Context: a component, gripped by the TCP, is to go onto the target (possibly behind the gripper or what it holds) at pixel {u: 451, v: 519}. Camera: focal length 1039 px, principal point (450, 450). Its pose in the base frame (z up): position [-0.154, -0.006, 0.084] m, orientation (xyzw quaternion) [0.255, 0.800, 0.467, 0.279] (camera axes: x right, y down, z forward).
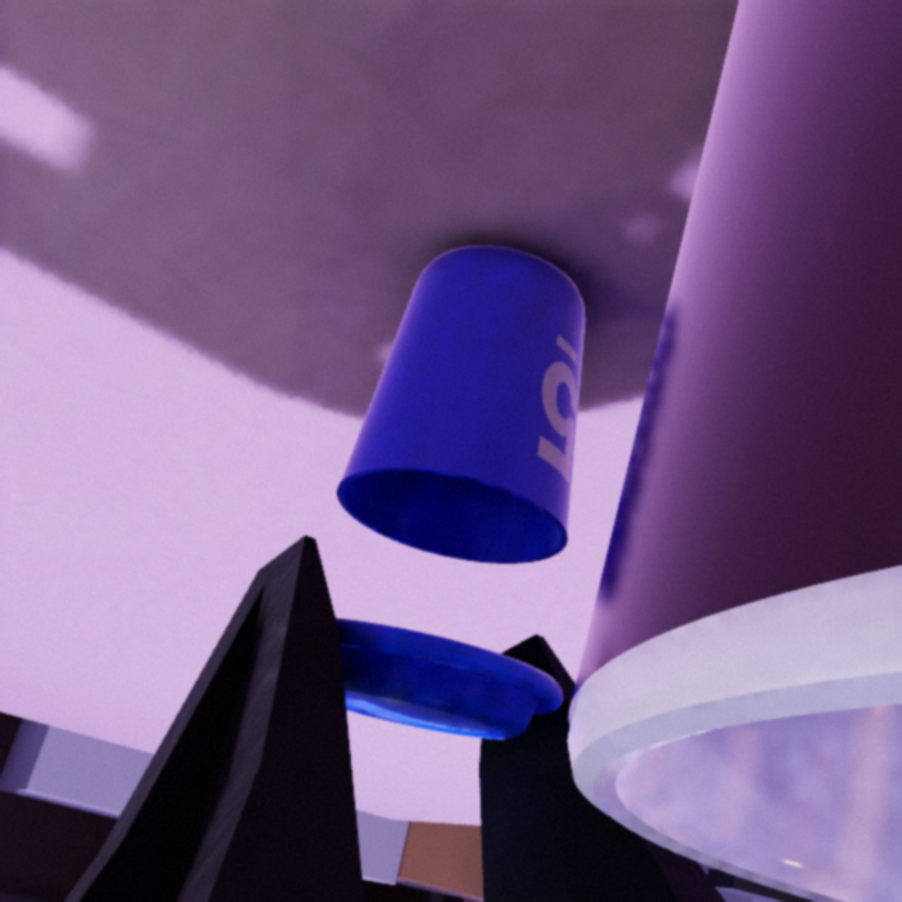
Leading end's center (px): (416, 656)
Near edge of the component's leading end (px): (422, 629)
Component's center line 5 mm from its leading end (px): (407, 695)
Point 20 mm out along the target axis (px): (417, 668)
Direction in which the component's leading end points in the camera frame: [0.21, -0.92, 0.35]
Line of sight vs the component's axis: 81.1 deg
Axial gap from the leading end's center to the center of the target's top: 17.8 mm
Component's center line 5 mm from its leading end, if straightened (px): (407, 695)
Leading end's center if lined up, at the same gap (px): (421, 651)
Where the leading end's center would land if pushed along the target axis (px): (445, 527)
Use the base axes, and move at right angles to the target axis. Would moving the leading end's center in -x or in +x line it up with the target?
-x
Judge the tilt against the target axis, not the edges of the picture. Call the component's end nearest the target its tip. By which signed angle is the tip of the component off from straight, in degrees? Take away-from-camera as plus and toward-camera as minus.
-3.9°
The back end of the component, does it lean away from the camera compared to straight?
Yes
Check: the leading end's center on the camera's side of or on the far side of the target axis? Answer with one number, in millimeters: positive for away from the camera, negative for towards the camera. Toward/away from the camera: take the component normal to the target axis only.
3.5
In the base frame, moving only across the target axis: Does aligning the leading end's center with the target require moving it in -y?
Yes
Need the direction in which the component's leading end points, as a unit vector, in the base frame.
[-0.05, -0.05, -1.00]
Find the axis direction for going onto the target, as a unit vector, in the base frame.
[0.00, 0.00, -1.00]
